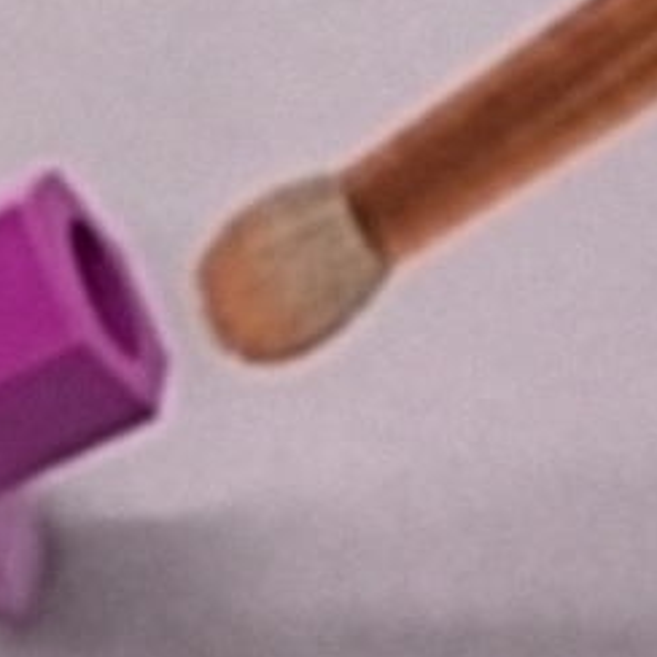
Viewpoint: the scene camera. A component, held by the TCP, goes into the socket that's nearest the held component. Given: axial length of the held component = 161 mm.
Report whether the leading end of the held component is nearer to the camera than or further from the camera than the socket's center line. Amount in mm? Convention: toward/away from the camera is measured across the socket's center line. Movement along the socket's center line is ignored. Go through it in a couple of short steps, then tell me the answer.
Leading end at [211, 319], socket at [105, 287]
Gap along the axis ≈ 7.9 mm
Pushed straight in, it lands at [123, 363]
Its miss has a component of 18.2 px nearer to the camera
Scale that way ≈ 3.52 px/mm
Offset = 18.2 / 3.52 = 5.2 mm
Answer: Nearer, 5.2 mm
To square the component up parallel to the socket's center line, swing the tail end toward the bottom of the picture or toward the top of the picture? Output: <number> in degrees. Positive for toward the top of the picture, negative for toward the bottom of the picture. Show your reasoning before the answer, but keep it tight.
Leading end at [211, 319]
30 mm back along its center line: [564, 85]
If it were straight, that would be at [586, 133]
The difference has a component of 55.2 px toward the top of the picture
At about 15.34 px/mm, that's 55.2 / 15.34 = 3.6 mm
Its tail end leans asin(3.6 / 30) = 7° that way, so its leading end points toward the bottom of the picture
Answer: -7
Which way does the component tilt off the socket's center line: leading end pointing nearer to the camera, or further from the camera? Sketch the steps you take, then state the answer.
If it were straight, the component would be seen about 79° from end-on
It's seen about 58° from end-on
Its tail end leans 79 - 58 = 21° nearer to the camera, so its leading end points further from the camera
Answer: Further
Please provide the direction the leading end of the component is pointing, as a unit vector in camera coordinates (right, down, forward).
[-0.69, 0.47, 0.55]
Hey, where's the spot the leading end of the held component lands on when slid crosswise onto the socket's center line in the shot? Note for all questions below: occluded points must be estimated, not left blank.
[188, 245]
